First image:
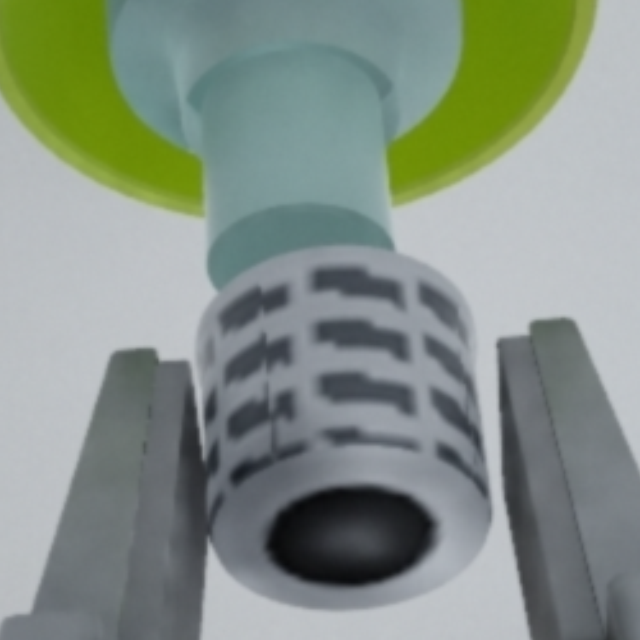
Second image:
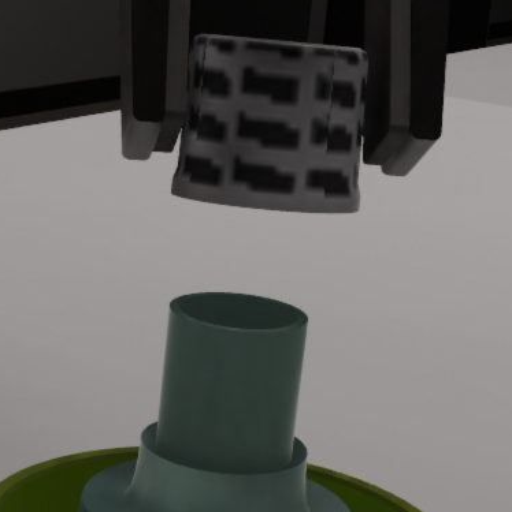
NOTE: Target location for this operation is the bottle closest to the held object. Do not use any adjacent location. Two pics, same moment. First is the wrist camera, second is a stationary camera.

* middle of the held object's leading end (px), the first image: [335, 344]
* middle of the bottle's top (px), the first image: [301, 263]
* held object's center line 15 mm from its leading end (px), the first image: [345, 465]
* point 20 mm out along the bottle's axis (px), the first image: [311, 424]
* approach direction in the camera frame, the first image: [-0.06, -0.82, 0.57]
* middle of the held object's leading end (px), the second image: [265, 201]
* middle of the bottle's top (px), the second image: [238, 311]
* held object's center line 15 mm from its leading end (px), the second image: [274, 98]
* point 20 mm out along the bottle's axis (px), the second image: [253, 174]
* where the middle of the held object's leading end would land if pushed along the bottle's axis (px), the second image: [254, 300]
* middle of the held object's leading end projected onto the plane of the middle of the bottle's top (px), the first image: [326, 224]
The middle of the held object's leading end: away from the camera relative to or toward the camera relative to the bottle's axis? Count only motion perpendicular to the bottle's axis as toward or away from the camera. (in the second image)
away
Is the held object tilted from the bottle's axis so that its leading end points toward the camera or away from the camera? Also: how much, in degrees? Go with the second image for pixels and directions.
6.9° toward
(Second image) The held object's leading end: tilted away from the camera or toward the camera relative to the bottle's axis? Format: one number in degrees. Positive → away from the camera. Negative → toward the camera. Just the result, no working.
-6.9
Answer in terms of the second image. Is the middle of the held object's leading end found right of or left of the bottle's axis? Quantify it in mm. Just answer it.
2.1 mm right
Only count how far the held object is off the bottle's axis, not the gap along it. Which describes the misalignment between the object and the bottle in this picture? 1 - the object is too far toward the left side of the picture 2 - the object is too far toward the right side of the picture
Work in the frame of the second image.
2
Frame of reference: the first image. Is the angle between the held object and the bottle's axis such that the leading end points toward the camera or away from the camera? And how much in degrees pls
6.9° away
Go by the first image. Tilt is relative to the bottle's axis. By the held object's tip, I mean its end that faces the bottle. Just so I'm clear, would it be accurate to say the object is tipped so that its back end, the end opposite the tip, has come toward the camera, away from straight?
Yes
